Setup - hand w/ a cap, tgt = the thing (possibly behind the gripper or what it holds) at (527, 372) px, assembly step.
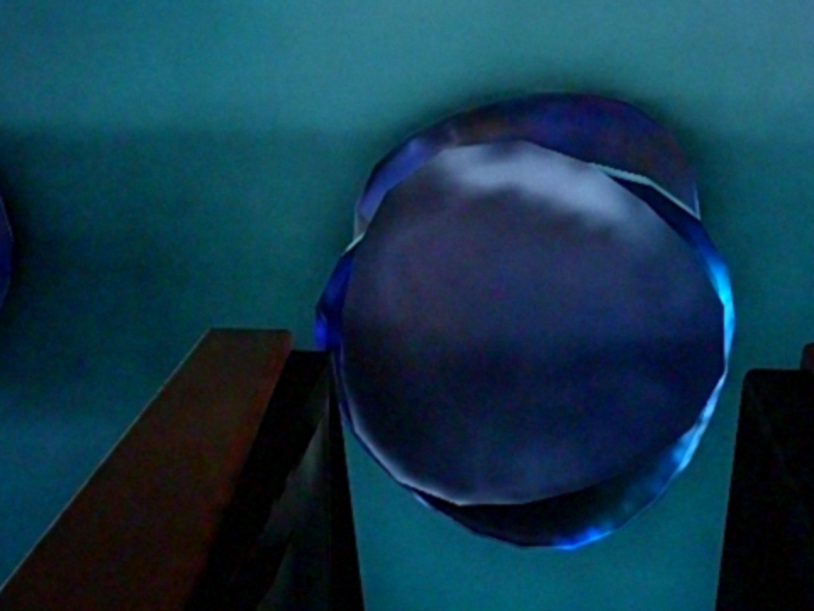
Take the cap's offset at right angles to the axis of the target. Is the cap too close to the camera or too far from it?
Too close
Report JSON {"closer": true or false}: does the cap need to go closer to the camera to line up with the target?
{"closer": false}
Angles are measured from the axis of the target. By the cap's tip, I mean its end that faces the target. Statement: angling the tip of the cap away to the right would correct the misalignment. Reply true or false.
true
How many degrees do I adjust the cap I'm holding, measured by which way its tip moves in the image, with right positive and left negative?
2°
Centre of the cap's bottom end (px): (522, 333)
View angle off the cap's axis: 22°
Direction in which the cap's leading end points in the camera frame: [0.03, -0.43, 0.90]
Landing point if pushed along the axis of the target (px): (522, 315)
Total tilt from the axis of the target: 2°
